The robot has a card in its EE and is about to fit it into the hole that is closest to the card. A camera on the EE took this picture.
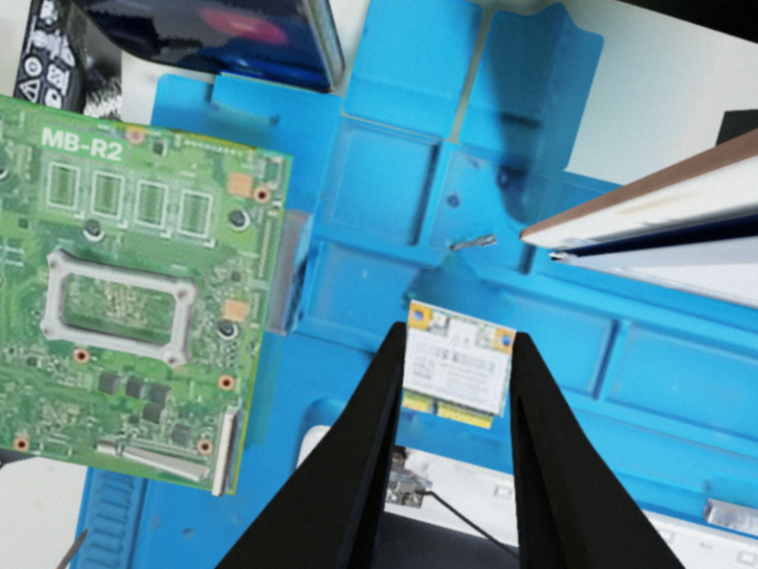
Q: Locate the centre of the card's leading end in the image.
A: (454, 361)
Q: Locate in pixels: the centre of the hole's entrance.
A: (457, 319)
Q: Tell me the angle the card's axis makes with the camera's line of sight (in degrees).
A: 21.7°
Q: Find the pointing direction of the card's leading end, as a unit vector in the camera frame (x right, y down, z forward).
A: [0.05, 0.02, 1.00]
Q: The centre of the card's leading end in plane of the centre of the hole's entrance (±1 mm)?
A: No
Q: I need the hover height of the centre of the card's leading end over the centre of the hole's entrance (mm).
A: 27 mm
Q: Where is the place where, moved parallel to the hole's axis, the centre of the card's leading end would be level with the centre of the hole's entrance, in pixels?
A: (454, 324)
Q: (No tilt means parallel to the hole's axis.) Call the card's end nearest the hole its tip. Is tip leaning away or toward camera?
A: away
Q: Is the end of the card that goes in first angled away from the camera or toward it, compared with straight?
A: away
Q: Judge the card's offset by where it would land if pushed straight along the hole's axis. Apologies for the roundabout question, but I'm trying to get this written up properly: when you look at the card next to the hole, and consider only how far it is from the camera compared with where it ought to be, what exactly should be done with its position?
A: Move it closer to the camera
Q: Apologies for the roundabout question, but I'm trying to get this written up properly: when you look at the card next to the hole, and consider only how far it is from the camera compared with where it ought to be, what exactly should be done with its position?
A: Move it closer to the camera
